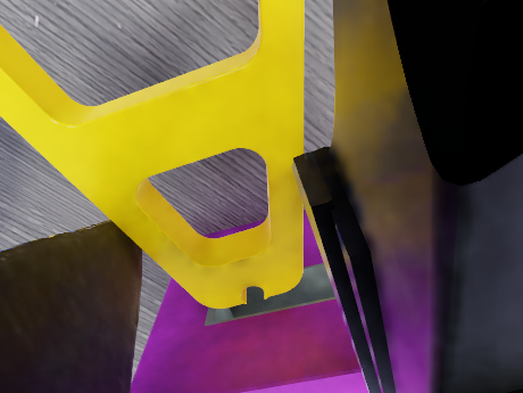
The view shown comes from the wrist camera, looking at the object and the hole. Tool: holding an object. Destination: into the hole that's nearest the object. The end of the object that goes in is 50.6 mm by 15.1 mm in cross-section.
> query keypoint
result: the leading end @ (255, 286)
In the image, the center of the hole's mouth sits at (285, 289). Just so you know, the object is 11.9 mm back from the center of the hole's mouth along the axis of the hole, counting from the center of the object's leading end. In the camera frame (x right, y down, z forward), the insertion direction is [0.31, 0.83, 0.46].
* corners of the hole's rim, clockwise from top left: (220, 288), (355, 257), (364, 290), (213, 322)
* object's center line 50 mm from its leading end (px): (196, 158)
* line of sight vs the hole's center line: 52°
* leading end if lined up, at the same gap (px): (276, 264)
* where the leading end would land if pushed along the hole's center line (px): (265, 311)

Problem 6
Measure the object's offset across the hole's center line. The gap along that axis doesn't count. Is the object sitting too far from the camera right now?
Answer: No

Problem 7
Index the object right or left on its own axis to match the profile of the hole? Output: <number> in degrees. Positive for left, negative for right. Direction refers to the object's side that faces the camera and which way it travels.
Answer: 3

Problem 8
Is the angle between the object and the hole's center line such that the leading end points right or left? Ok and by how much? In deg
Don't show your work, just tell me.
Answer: right, 2°

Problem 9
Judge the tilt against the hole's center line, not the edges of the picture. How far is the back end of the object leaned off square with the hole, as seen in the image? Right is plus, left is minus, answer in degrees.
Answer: -2°

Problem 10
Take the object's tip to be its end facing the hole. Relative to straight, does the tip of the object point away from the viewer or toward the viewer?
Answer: away

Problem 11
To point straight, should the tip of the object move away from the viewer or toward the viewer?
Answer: toward
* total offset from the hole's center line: 12.3 mm
